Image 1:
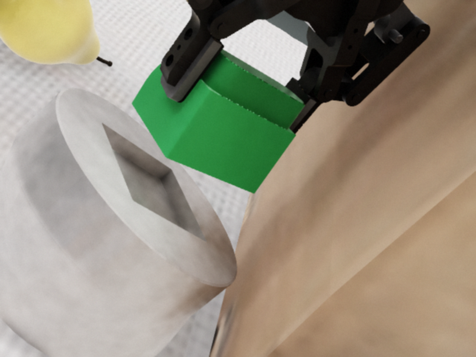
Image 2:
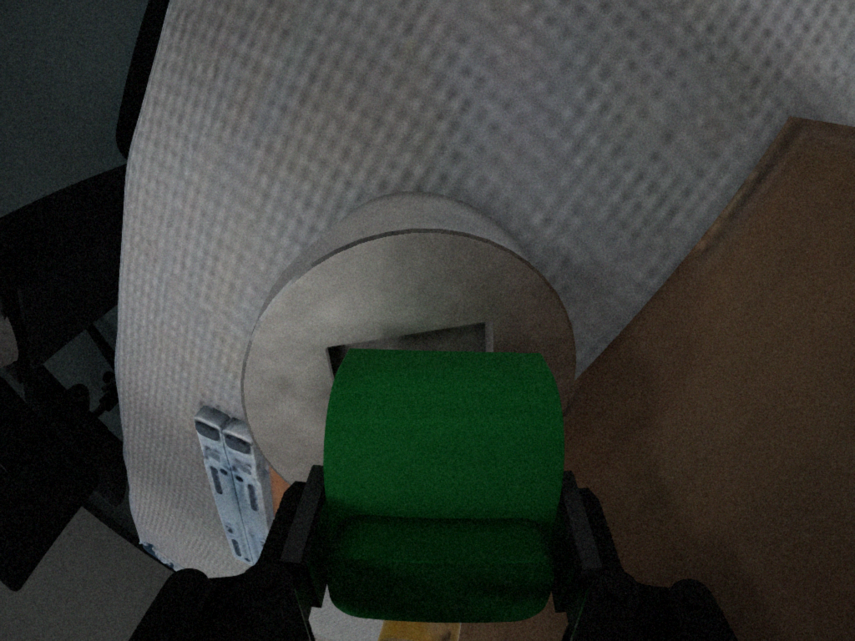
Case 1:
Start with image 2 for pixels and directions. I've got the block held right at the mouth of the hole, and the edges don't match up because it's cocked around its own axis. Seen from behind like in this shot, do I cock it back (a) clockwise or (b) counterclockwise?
b
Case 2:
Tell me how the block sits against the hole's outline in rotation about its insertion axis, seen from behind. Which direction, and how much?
Clockwise, 6.2 degrees
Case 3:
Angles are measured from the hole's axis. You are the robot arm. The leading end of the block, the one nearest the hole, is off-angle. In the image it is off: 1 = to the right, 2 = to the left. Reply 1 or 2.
1
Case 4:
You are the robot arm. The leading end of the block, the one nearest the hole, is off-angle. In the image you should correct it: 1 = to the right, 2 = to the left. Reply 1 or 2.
2
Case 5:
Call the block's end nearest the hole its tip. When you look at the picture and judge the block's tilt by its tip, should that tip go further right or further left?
The tip should go further left.
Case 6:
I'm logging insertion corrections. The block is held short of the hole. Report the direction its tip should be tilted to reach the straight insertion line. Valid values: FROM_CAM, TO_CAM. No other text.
TO_CAM
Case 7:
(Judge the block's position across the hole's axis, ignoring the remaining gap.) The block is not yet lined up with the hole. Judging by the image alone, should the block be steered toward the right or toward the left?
Toward the left
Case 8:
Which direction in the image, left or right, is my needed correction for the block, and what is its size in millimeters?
Left, 4.8 mm
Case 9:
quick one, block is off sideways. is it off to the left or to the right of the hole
to the right
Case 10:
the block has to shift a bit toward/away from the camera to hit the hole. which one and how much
away, 4.7 mm
